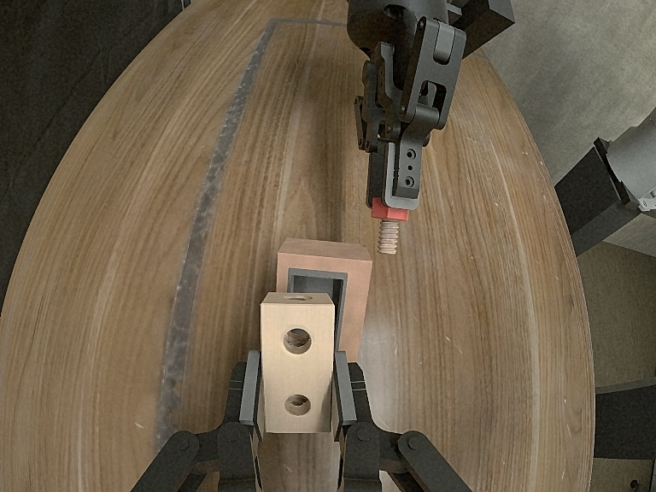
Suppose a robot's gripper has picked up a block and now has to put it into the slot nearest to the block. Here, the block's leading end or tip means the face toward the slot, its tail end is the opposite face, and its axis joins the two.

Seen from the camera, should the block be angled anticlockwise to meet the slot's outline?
No
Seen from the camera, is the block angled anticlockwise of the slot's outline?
Yes
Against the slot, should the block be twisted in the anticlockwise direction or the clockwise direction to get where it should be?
clockwise
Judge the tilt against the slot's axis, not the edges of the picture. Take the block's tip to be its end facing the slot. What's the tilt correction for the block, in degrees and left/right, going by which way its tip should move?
4° right
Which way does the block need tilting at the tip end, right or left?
Right
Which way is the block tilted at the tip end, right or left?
Left
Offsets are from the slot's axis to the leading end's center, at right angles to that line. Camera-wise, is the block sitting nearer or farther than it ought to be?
nearer
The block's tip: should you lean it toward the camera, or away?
toward
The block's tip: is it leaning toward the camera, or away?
away
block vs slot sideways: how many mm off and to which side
7 mm, left
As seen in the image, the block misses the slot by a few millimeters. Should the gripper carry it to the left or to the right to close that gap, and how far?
To the right, 7 mm
